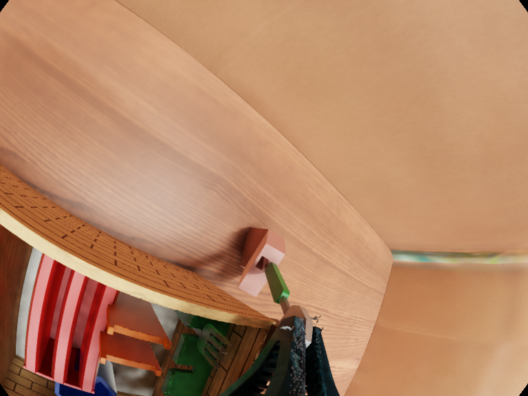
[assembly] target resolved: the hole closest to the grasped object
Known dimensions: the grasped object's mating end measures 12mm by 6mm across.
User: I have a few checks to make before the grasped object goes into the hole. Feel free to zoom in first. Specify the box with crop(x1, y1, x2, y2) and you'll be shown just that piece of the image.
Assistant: crop(240, 210, 340, 310)
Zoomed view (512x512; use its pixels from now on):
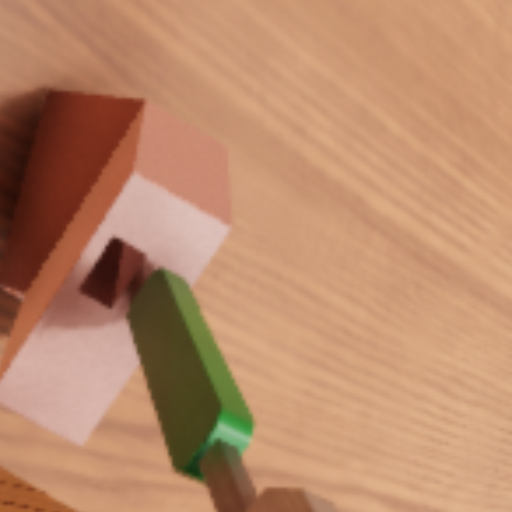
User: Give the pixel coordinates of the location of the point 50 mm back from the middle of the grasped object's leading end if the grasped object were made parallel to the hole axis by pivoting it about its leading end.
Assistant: (140, 432)
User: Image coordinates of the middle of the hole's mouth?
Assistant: (112, 272)
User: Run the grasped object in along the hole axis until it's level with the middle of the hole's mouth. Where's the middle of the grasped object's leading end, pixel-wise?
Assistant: (154, 289)
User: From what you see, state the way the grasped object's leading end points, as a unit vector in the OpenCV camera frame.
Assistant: [-0.11, -0.06, 0.99]
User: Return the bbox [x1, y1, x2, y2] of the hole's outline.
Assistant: [77, 235, 147, 309]
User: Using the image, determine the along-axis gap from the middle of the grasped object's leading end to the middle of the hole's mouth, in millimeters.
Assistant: 2.5 mm
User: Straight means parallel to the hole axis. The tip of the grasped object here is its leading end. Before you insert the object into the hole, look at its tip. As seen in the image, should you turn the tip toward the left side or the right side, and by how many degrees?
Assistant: The right side, 10 degrees
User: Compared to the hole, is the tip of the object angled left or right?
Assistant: Left.
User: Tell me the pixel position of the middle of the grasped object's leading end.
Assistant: (154, 294)
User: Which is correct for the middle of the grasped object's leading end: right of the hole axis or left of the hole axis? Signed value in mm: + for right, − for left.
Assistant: 8.4
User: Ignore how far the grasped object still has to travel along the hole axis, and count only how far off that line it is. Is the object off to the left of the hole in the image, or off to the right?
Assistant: It's off to the right.
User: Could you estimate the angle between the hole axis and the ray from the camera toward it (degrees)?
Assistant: 24 degrees
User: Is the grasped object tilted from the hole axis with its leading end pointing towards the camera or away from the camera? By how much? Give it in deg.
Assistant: Away, 4 degrees
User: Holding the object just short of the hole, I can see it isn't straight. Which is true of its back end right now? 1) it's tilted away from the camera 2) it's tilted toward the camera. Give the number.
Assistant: 2
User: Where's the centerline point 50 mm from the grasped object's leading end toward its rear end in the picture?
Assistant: (202, 416)
